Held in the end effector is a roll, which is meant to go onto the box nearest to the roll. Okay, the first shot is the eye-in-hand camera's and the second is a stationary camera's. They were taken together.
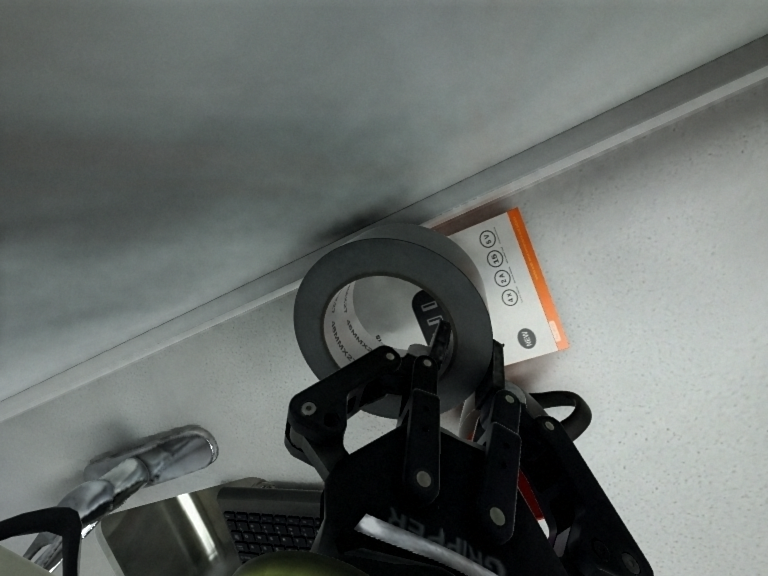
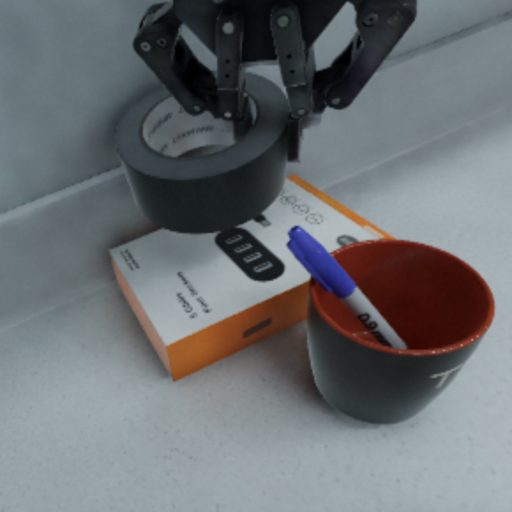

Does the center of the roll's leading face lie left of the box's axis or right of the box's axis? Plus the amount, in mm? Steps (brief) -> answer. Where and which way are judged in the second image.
Leading end at (206, 177), box at (240, 245)
Gap along the axis ≈ 53.7 mm
Pushed straight on, it lands at (212, 233)
Its miss has a component of 26.8 px left
Scale that way ≈ 1.22 px/mm
Offset = 26.8 / 1.22 = 22.0 mm
=> left, 22.0 mm
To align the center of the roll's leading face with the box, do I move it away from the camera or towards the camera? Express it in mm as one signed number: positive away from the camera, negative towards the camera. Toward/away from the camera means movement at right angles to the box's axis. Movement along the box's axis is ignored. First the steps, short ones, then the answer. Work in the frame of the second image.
The second image: leading end at (206, 177), box at (240, 245)
The first image: leading end at (402, 304), box at (433, 316)
Let g be the gap along the axis, d the offset away from the second image's camera, and s the offset to the right in the second image
s ≈ -22.0 mm
In the second image it looks 54.1 mm out along the axis: 0.78 g + 0.63 d + 0.02 s = 54.1
In the first image it looks -4.1 mm out along the axis: 0.26 g - 0.96 d - 0.08 s = -4.1
Solving: g = 53.3 mm, d = 20.5 mm
=> -20.5
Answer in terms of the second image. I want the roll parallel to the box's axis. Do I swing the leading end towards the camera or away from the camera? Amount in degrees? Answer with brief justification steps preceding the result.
If it were straight, the roll would be seen about 60° from end-on
It's seen about 49° from end-on
Its tail end leans 60 - 49 = 11° towards the camera, so its leading end points away from the camera
=> towards, 11°
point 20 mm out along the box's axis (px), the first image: (432, 322)
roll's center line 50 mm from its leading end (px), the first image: (385, 338)
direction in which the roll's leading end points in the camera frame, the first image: [0.25, -0.35, 0.91]
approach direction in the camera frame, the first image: [0.21, -0.16, 0.96]
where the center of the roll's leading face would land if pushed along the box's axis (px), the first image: (411, 291)
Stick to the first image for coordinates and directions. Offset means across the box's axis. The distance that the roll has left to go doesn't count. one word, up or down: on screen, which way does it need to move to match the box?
down
